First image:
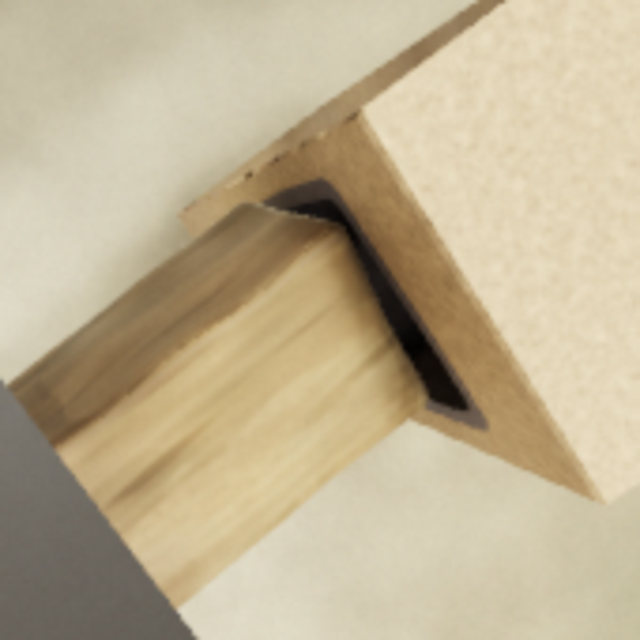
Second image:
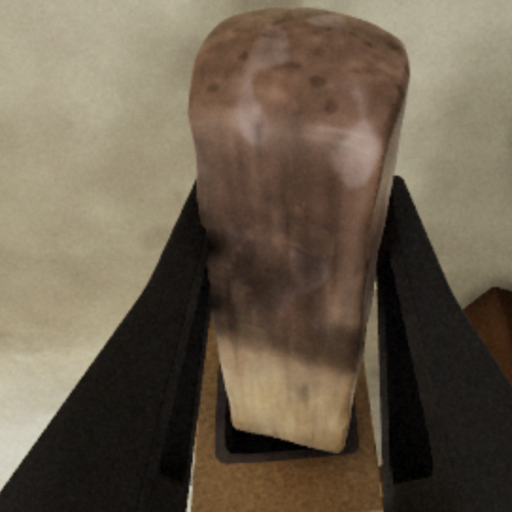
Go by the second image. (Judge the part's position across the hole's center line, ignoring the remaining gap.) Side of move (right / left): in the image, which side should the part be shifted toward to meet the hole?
Left
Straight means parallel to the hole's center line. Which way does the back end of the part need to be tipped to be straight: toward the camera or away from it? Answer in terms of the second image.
The back end needs to be tipped away from the camera.
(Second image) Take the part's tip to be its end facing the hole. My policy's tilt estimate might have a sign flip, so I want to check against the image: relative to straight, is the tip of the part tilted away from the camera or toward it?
The tip is tilted away from the camera.
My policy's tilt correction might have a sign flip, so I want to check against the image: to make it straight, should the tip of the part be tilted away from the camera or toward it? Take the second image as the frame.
The tip should be tilted toward the camera.
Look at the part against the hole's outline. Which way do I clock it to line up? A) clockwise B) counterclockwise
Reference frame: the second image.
B
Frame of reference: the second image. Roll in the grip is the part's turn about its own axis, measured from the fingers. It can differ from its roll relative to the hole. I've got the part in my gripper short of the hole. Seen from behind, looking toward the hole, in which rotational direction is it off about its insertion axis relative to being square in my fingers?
Clockwise
